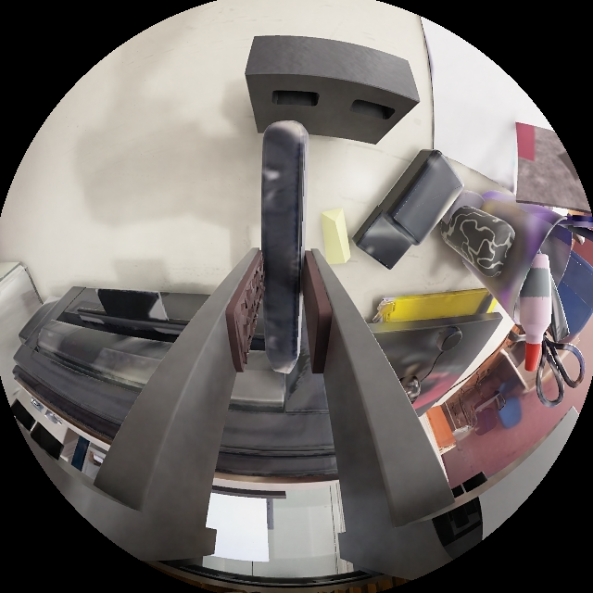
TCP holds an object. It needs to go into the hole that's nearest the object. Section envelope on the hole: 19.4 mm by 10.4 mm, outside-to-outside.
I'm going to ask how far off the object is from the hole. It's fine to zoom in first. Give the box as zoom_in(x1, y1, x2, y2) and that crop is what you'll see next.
zoom_in(180, 80, 380, 280)
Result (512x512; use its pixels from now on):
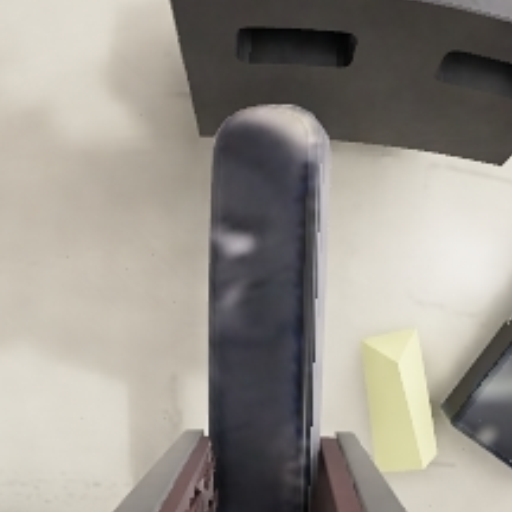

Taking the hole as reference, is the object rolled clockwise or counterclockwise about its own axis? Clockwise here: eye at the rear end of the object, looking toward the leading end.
counterclockwise

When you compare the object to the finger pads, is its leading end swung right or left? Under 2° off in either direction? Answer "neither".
neither

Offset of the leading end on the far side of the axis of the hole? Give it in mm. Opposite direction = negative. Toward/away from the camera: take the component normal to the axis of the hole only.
+3.4

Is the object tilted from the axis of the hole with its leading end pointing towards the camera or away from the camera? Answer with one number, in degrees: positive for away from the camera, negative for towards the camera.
-12

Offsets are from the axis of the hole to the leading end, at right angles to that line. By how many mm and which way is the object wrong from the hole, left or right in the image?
2.9 mm left

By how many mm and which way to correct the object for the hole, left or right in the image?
2.9 mm right

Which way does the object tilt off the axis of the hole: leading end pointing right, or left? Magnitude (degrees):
1° left

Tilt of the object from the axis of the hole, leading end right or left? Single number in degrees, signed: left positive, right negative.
+1

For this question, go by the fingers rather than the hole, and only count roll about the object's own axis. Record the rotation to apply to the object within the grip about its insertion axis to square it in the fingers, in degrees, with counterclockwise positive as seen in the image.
-15°

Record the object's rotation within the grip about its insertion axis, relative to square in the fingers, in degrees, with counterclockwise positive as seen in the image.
+15°
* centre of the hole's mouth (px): (295, 47)
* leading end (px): (273, 111)
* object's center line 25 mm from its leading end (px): (268, 251)
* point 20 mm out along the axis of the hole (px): (290, 138)
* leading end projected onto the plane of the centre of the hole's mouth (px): (277, 58)
